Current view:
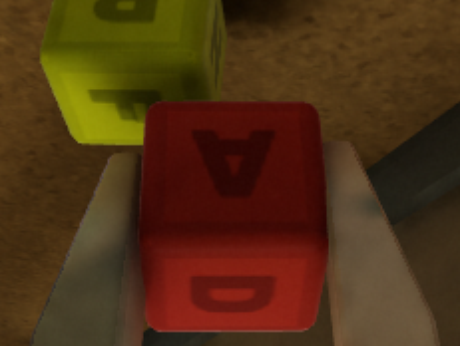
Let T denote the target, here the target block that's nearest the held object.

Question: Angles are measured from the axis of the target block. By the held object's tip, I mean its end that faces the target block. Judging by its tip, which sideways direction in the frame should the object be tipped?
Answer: Right
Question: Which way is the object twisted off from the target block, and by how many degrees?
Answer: Clockwise, 7°
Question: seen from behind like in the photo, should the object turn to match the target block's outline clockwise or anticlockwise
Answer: anticlockwise
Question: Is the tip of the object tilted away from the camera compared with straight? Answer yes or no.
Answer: yes
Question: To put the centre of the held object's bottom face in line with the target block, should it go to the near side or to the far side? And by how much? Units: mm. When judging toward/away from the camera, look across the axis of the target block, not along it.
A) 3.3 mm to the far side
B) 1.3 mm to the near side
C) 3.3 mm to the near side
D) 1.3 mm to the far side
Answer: A
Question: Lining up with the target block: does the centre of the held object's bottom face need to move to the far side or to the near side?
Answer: Far side
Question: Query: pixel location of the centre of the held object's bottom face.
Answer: (230, 147)
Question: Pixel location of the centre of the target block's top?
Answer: (130, 108)
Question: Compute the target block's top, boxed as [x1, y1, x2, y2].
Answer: [38, 62, 212, 149]
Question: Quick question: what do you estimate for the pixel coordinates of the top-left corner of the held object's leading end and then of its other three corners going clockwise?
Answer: (148, 95), (316, 96), (302, 193), (154, 193)
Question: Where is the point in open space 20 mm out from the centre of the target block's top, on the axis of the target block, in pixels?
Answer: (115, 188)
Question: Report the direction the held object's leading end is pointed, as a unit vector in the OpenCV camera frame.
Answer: [-0.02, -0.75, 0.66]
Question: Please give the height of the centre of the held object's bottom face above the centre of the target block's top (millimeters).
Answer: 8.7
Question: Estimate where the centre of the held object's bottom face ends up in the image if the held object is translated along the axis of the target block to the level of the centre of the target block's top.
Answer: (233, 113)
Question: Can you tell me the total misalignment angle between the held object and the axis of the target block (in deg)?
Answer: 8
